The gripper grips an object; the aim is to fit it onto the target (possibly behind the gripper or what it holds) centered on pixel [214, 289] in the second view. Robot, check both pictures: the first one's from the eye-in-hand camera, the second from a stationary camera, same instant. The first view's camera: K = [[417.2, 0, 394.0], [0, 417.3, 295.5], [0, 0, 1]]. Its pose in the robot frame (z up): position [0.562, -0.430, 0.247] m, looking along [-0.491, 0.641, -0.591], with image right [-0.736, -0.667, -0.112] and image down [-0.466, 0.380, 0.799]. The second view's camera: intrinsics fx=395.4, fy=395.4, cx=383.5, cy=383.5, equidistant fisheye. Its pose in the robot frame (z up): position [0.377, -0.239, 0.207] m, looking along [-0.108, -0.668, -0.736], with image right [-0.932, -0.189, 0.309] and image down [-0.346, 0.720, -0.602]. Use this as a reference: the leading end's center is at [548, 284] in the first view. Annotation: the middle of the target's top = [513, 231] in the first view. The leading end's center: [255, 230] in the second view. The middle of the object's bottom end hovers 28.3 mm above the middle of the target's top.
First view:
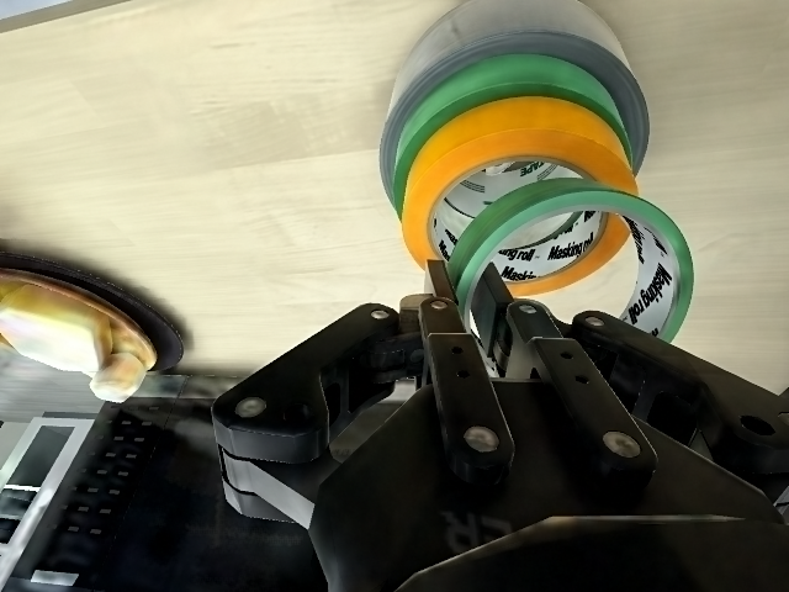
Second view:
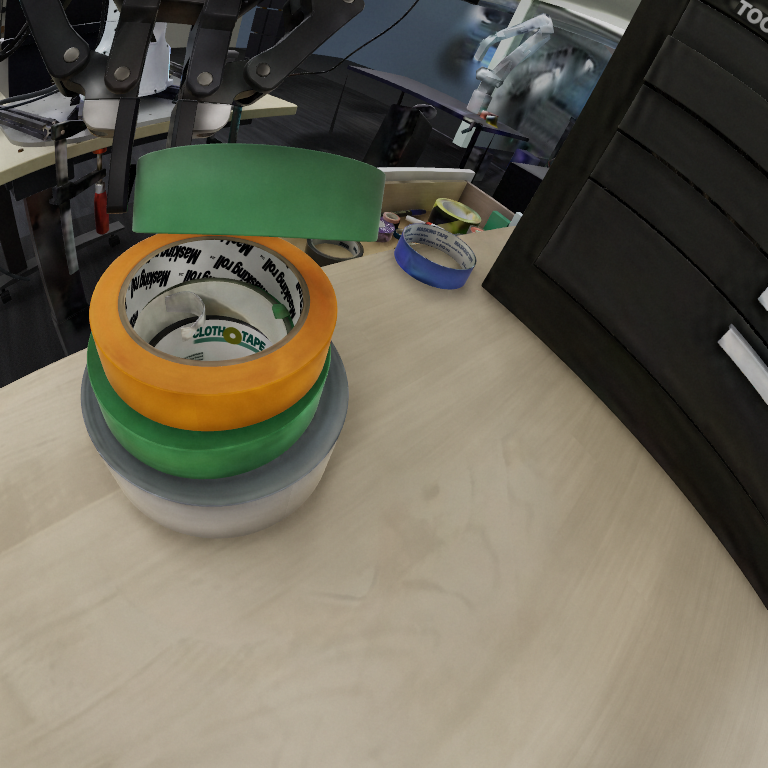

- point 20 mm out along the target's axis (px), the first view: [515, 263]
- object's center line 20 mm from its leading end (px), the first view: [565, 305]
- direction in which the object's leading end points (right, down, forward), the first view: [-0.02, -0.42, 0.91]
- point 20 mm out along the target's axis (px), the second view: [215, 248]
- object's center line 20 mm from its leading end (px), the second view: [260, 178]
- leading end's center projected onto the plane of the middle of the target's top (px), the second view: [248, 288]
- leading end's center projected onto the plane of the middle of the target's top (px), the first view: [541, 238]

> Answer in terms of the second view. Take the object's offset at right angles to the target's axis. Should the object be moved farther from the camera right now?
No

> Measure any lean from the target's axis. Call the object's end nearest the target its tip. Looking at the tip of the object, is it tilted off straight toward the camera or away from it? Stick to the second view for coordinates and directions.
Toward

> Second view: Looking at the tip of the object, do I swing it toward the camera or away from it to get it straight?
Away

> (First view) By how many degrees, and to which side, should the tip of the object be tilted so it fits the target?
15° to the right
